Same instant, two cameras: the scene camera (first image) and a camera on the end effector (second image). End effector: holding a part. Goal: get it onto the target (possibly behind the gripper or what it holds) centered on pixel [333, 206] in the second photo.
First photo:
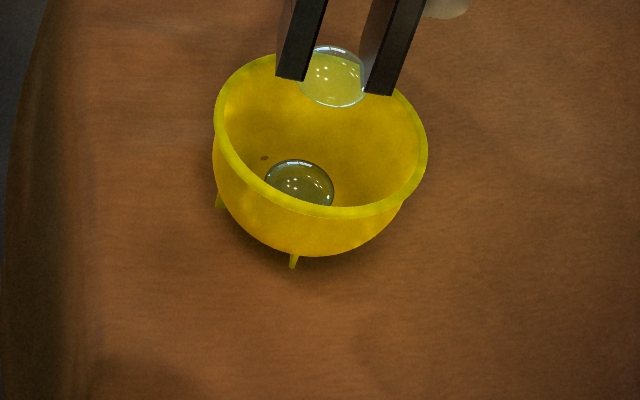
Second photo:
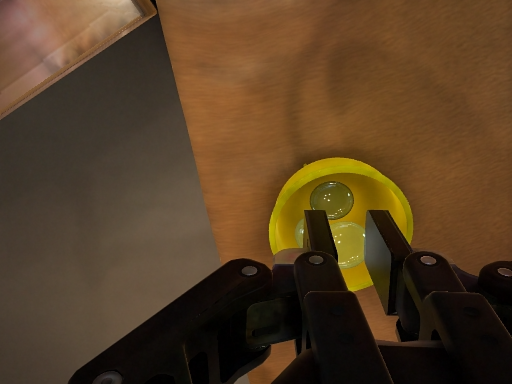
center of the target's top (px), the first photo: (303, 174)
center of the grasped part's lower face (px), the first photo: (329, 83)
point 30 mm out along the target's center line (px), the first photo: (329, 102)
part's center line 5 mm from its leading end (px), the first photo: (334, 70)
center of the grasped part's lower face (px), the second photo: (342, 241)
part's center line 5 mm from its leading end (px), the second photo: (344, 248)
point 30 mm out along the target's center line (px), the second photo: (343, 238)
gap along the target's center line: 35 mm
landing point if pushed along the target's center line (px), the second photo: (330, 203)
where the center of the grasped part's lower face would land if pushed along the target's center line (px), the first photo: (299, 169)
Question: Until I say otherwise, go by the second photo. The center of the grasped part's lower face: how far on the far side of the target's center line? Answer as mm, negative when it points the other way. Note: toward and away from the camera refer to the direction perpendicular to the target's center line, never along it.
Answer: -2
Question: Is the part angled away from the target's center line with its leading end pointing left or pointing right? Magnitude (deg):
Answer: 0°
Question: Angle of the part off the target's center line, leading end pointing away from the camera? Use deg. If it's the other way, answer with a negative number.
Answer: -2
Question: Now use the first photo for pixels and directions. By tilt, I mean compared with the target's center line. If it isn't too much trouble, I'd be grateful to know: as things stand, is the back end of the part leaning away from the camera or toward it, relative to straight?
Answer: Toward
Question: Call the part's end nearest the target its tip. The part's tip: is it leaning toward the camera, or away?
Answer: away
